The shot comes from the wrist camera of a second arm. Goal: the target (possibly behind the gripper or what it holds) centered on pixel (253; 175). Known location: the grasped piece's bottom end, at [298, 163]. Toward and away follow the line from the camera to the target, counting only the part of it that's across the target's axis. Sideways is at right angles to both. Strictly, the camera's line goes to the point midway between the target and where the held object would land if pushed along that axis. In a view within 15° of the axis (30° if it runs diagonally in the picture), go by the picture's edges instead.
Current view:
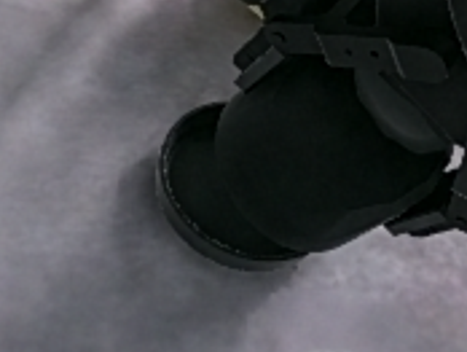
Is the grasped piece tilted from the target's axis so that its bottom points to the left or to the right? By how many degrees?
13.7° left
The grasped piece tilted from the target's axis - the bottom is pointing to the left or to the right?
Left
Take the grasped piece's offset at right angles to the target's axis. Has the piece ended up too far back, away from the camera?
No
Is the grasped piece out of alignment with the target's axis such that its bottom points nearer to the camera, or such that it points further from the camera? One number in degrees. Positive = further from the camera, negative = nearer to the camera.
3.2
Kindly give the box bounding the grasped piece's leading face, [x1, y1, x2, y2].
[215, 80, 371, 252]
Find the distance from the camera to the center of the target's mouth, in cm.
32.3 cm
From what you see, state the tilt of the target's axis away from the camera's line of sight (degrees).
39.2
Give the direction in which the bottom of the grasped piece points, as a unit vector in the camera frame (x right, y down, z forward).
[-0.54, 0.20, 0.82]
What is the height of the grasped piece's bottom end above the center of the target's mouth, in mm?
25.0
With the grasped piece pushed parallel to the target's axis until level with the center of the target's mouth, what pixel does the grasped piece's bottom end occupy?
[276, 195]
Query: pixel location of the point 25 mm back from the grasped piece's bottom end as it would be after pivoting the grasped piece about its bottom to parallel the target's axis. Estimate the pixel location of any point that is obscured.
[323, 127]
